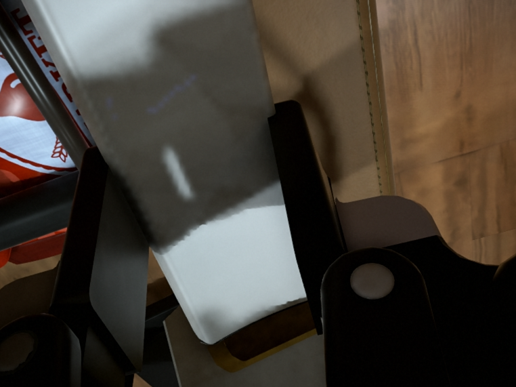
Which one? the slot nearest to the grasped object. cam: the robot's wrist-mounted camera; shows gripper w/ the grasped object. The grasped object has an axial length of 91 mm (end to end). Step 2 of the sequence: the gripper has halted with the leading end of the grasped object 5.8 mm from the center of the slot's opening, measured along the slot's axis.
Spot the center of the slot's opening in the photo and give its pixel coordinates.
(289, 317)
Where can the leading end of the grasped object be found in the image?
(255, 312)
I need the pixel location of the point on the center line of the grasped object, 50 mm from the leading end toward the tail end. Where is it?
(200, 157)
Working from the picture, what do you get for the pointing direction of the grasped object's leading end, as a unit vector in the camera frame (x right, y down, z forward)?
[0.20, 0.73, 0.65]
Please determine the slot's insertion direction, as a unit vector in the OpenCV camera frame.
[0.24, 0.79, 0.56]
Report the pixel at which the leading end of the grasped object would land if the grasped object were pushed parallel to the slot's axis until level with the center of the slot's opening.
(261, 327)
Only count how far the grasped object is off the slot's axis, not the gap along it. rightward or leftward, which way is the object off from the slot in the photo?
leftward
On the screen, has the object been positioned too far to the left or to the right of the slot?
It has been positioned too far to the left.
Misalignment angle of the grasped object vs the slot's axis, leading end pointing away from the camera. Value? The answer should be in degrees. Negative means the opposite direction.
7
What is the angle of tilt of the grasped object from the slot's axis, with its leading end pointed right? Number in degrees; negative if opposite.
-1
